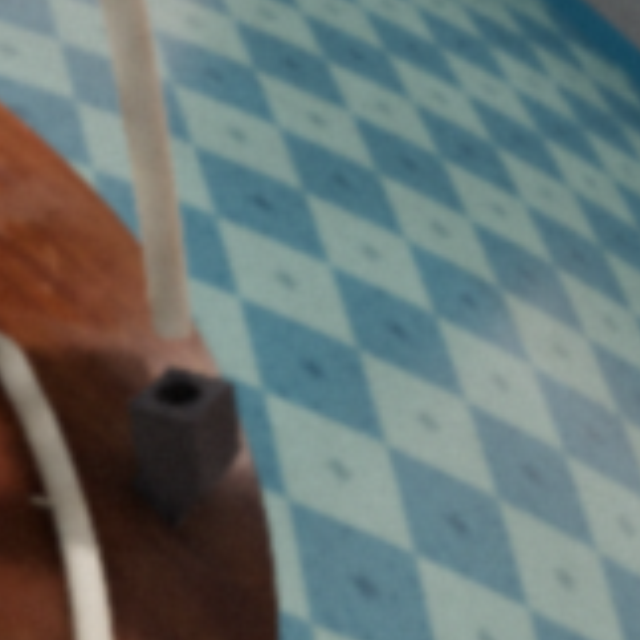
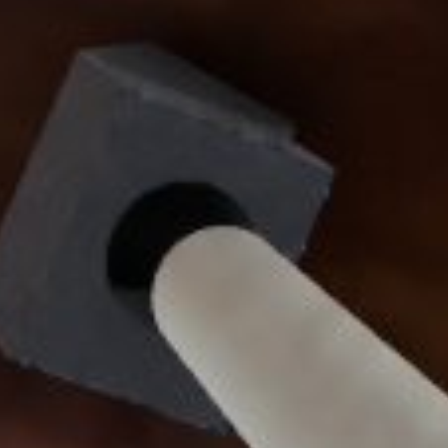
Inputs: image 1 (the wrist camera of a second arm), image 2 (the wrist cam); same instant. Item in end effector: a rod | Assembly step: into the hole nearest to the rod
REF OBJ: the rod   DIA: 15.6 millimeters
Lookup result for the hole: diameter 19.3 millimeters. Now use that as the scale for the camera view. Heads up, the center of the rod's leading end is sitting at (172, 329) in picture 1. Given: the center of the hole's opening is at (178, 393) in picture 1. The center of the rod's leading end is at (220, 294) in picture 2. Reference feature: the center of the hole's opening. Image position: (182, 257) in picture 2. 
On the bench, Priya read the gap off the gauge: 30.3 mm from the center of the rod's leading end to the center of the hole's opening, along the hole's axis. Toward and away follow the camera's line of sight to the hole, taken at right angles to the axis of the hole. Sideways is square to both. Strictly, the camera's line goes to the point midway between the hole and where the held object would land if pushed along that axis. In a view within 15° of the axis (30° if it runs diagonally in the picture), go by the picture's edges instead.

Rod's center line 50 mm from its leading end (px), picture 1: (158, 215)
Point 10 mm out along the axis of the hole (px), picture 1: (175, 371)
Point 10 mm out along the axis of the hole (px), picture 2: (200, 274)
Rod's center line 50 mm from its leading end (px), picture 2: (301, 378)
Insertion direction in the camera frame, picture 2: [-0.35, -0.06, 0.93]
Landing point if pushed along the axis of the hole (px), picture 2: (164, 240)
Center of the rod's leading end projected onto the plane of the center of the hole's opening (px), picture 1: (183, 396)
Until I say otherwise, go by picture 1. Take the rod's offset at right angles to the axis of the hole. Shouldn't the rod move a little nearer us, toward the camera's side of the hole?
No
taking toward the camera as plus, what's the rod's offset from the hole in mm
+2.7 mm
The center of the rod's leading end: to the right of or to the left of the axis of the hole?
Right
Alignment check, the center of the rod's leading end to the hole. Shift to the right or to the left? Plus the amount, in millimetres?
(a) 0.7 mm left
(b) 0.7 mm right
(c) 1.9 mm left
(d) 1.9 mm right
c
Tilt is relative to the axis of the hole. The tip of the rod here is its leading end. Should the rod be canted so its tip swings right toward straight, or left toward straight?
Right
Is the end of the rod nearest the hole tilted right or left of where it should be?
left
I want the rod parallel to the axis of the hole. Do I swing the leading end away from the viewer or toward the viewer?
Toward
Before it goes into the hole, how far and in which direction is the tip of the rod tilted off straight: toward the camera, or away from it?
4° away from the camera
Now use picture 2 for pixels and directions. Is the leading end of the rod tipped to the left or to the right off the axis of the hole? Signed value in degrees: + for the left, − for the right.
-4
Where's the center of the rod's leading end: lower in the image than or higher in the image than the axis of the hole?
Higher
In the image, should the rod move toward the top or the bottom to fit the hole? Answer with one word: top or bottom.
bottom
